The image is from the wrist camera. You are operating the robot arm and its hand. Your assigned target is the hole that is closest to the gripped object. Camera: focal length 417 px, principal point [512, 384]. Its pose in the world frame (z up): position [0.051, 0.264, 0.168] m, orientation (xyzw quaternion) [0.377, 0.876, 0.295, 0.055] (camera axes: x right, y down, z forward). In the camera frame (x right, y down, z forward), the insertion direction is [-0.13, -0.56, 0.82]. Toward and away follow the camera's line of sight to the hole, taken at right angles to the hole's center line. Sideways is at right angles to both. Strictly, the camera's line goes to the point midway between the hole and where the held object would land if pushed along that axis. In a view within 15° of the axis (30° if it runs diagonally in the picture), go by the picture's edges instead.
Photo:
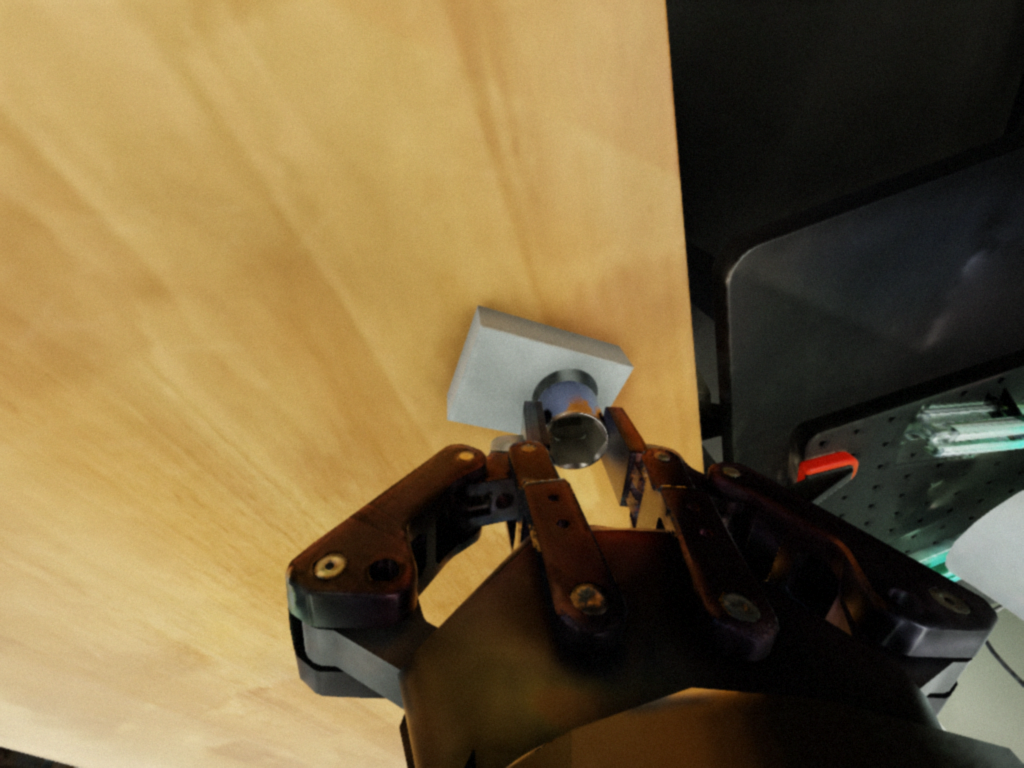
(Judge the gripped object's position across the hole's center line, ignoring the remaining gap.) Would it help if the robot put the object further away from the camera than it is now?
No
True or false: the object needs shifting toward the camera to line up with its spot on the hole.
True
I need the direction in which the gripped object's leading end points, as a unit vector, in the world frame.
[-0.01, 0.19, -0.98]
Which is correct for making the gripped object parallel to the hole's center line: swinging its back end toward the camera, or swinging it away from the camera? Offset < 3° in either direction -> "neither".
away
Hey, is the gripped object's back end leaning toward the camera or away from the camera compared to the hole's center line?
toward
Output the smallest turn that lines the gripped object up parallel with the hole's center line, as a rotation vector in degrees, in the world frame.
[-11, -1, 0]
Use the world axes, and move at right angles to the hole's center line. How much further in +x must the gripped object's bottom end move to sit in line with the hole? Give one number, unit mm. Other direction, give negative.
-1.3
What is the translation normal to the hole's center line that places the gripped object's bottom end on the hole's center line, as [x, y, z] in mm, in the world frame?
[-1.3, -1.0, 0.0]
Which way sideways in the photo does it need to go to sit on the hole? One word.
right
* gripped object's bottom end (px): [566, 406]
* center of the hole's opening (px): [565, 397]
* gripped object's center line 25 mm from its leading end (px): [573, 438]
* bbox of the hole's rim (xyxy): [532, 368, 597, 423]
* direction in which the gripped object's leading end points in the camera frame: [0.01, -0.46, 0.89]
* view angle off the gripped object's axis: 30.8°
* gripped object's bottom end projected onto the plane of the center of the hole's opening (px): [564, 400]
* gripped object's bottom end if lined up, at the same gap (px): [567, 403]
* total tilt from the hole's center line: 10.8°
